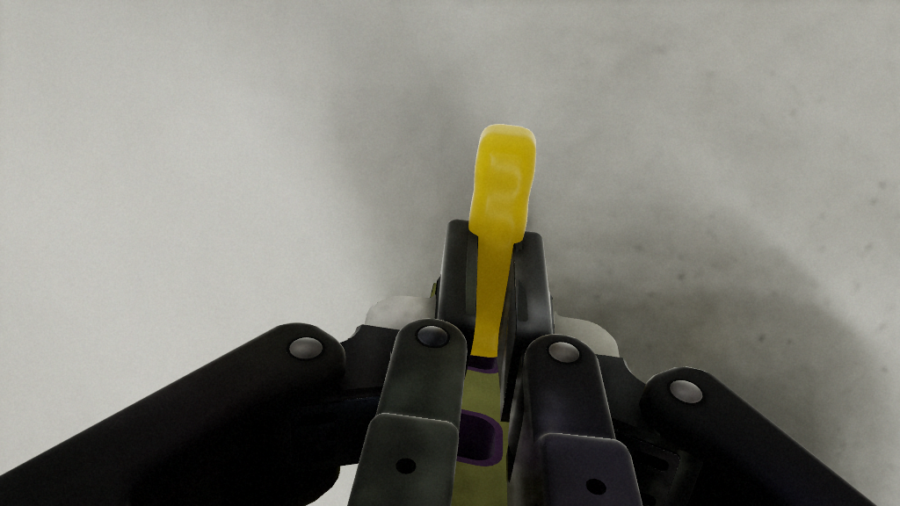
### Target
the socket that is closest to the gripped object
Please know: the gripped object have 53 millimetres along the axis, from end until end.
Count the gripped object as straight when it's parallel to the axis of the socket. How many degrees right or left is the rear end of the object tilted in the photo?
5° left.
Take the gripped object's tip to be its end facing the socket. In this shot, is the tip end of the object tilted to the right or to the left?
It's tilted to the right.
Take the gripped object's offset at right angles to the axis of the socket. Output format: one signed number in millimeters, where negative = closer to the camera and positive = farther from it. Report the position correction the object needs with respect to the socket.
-3
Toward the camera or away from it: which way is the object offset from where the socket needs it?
Away
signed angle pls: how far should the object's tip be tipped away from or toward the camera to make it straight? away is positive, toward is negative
-9°
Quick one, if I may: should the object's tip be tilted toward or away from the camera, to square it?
Toward
